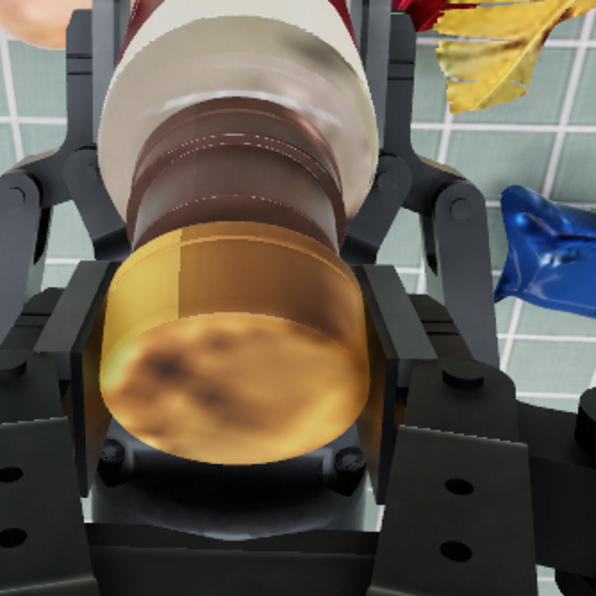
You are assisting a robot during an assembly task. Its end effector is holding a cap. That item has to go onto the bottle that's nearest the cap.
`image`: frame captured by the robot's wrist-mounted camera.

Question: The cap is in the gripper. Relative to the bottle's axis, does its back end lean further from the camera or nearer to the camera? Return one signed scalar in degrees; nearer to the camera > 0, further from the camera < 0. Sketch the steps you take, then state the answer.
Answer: Leading end at (234, 309)
10 mm back along its center line: (233, 362)
If it were straight, that would be at (234, 354)
The difference has a component of 8.4 px further from the camera
At about 4.96 px/mm, that's 8.4 / 4.96 = 1.7 mm
Its back end leans asin(1.7 / 10) = 10° that way, so its leading end points nearer to the camera
=> -10
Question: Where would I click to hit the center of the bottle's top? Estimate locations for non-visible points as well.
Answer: (234, 283)
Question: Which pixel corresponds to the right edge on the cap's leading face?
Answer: (362, 311)
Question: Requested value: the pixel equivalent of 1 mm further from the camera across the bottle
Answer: 4.8
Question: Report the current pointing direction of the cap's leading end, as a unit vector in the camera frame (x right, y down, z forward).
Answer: [0.04, -0.70, 0.71]
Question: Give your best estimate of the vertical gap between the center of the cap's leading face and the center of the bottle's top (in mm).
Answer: 6.1 mm
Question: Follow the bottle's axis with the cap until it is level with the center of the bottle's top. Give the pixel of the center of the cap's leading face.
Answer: (234, 285)
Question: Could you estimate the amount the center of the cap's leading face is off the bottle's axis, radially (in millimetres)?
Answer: 0.4 mm
